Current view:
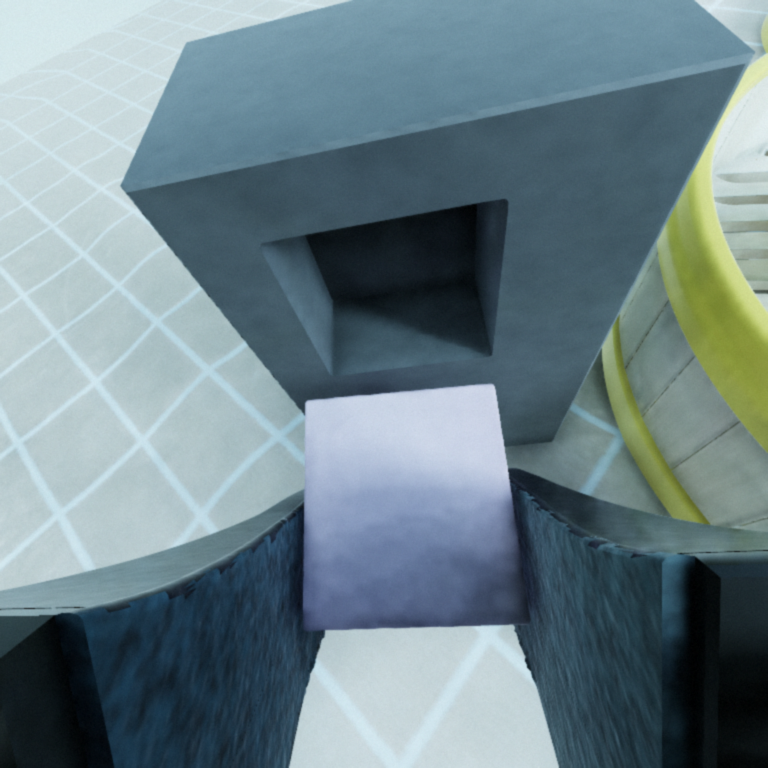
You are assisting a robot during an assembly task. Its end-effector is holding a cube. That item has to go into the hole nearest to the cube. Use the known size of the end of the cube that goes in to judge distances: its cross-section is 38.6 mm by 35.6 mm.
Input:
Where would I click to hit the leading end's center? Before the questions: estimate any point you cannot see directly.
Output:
(405, 414)
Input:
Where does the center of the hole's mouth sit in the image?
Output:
(397, 311)
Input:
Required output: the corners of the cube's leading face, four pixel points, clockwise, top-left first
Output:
(303, 395), (494, 378), (476, 427), (347, 437)
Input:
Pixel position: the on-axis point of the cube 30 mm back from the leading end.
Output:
(415, 555)
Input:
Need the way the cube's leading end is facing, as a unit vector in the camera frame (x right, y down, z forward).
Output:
[-0.05, -0.94, 0.34]
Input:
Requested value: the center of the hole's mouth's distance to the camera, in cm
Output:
7.6 cm
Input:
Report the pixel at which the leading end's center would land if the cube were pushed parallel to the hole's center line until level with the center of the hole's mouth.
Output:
(402, 379)
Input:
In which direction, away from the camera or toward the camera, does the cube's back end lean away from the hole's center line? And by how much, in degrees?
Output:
away, 10 deg
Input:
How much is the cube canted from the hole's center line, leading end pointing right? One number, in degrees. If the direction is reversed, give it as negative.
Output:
1
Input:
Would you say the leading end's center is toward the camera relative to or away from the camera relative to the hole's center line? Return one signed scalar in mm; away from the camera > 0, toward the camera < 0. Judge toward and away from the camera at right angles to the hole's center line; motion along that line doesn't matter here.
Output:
25.0
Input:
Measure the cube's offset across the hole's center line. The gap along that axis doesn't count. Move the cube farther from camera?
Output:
No
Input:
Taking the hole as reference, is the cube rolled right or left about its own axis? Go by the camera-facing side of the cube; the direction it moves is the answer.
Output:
right
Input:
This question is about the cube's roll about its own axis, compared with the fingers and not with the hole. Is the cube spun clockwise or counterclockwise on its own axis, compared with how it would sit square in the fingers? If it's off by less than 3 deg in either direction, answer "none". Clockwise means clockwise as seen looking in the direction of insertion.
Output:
none
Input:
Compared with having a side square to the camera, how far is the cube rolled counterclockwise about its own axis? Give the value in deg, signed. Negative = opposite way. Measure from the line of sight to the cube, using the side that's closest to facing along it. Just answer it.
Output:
3
